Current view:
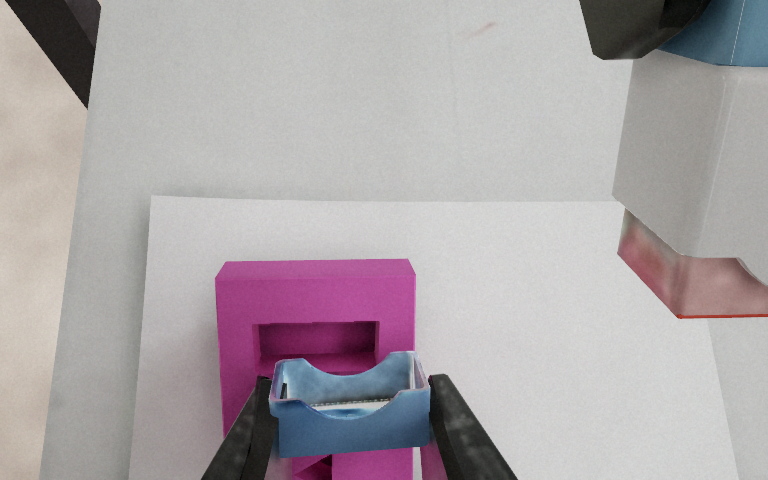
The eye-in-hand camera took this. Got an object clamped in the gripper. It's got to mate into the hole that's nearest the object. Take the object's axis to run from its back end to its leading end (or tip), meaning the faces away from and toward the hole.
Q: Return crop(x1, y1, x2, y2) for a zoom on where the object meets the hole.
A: crop(140, 120, 500, 480)
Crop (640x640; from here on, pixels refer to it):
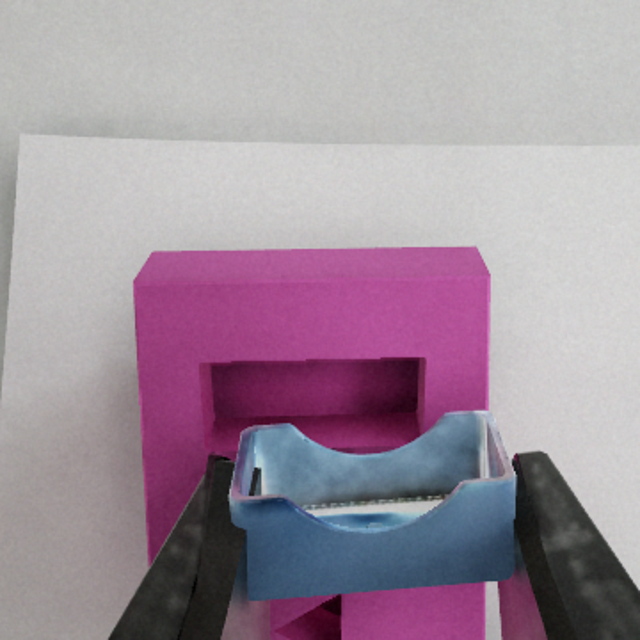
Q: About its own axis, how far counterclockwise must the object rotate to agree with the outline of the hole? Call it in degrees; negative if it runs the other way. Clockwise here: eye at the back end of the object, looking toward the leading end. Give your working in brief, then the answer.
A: Across its leading end, its midline runs from x=245, y=472 to x=493, y=453
Matched to the hole, that would run from x=245, y=467 to x=493, y=458
So it's rolled about 2° counterclockwise
Answer: -2
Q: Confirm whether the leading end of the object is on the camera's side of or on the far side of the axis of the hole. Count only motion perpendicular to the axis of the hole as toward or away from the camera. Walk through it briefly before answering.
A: Leading end at x=370, y=462, hole at x=314, y=404
Gap along the axis ≈ 16.9 mm
Pushed straight in, it lands at x=366, y=396
Its miss has a component of 7.0 px towards the camera
Scale that way ≈ 8.62 px/mm
Offset = 7.0 / 8.62 = 0.8 mm
Answer: camera's side
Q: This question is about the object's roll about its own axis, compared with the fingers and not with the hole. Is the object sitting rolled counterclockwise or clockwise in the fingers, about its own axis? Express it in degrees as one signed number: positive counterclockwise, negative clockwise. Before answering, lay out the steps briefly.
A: Across its leading end, its midline runs from x=245, y=472 to x=493, y=453
Square in the fingers, that would run from x=245, y=469 to x=493, y=456
So it's rolled about 1° counterclockwise
Answer: 1
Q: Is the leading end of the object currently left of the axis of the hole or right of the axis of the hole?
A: right
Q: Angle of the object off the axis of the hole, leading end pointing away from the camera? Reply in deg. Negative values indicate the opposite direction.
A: 1
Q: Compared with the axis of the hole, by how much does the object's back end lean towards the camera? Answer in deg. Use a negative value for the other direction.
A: 1
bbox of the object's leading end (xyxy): [242, 408, 494, 517]
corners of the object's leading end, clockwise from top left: x=242, y=425, x=491, y=408, x=494, y=498, x=249, y=517
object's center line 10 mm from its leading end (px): x=374, y=511
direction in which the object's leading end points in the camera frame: [-0.09, -0.21, 0.97]
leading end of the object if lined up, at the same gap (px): x=310, y=472
